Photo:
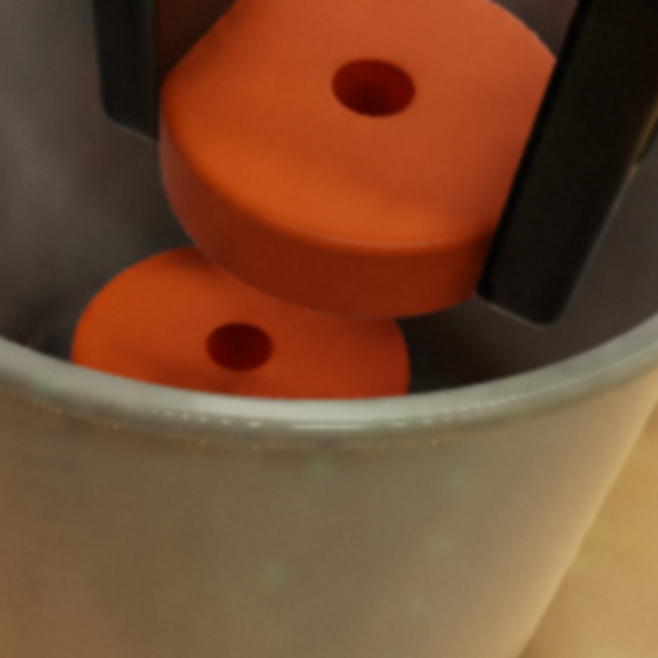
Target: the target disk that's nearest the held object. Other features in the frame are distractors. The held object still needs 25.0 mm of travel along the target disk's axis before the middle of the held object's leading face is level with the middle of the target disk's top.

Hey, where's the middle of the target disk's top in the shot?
[240, 346]

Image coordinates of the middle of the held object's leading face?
[354, 165]

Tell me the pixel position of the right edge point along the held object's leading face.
[550, 187]

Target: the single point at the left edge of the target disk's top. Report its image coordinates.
[72, 327]

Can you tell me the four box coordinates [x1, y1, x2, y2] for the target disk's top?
[69, 238, 409, 480]

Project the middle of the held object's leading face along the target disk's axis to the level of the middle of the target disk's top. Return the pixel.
[328, 352]

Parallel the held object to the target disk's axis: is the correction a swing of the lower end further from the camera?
No

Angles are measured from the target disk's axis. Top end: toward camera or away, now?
toward
